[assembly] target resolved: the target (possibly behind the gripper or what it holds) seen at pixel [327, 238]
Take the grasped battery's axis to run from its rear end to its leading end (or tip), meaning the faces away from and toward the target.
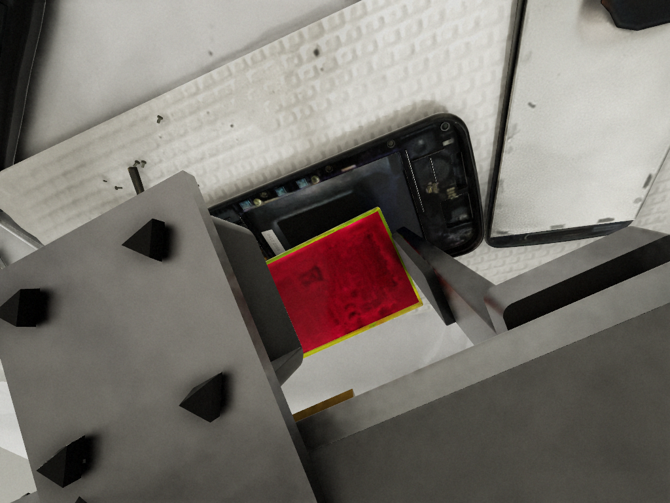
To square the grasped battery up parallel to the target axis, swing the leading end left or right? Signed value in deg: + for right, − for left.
0
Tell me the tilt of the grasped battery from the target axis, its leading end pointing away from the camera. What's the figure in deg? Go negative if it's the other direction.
23
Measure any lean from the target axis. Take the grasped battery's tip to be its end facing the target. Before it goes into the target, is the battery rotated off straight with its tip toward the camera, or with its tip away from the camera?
It's rotated with its tip away from the camera.
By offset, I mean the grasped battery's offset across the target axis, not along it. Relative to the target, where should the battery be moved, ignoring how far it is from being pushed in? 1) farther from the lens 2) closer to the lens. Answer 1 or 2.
2
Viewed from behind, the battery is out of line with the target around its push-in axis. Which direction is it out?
Counterclockwise
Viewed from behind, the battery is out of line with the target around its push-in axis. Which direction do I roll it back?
Clockwise
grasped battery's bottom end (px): (323, 291)
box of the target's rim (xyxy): [166, 108, 486, 316]
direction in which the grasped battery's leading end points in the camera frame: [-0.01, -0.26, 0.97]
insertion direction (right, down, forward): [0.02, -0.62, 0.79]
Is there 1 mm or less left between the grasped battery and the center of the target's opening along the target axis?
no
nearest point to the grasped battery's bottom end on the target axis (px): (325, 267)
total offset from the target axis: 15 mm
